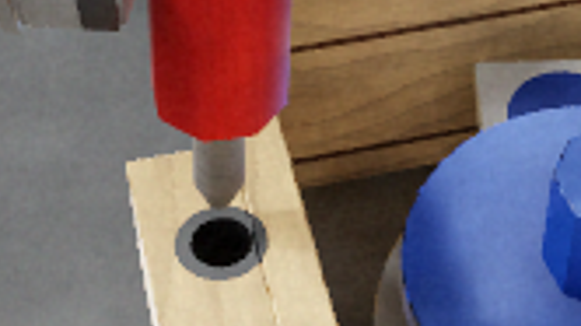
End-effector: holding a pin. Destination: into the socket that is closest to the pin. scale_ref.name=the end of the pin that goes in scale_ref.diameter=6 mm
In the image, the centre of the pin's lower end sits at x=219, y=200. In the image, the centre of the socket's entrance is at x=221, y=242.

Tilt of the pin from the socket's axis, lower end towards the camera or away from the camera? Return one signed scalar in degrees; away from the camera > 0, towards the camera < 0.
-1

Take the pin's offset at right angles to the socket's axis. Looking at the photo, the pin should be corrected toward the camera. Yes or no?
Yes

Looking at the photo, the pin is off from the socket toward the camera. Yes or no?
No

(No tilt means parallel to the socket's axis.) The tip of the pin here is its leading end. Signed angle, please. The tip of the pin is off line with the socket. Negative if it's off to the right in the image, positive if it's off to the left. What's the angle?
4°

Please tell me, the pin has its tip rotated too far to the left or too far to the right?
Too far to the left.
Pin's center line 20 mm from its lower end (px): x=219, y=81
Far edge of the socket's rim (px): x=218, y=218
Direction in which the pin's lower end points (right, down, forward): [-0.10, 0.67, 0.74]
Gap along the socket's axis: 0.0031 m
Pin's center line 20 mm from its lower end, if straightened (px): x=207, y=84
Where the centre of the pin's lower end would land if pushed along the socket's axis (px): x=220, y=217
